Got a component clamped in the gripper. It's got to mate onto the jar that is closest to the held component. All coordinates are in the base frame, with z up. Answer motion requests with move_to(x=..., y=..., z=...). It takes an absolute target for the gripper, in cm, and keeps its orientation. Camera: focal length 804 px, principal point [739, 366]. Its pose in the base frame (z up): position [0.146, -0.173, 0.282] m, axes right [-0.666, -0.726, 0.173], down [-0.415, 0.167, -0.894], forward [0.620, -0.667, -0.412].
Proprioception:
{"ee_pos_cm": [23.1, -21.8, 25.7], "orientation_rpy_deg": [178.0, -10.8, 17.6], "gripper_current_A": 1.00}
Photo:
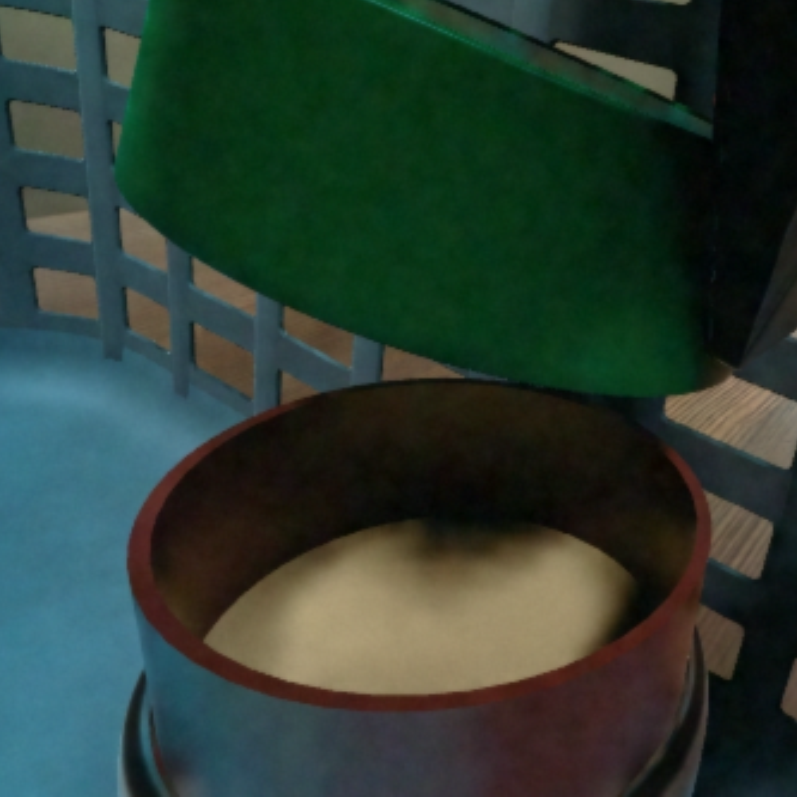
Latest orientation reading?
[178.0, -10.8, 17.6]
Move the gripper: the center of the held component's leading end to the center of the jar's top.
move_to(x=21.8, y=-21.0, z=23.3)
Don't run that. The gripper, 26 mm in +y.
move_to(x=23.1, y=-19.2, z=25.7)
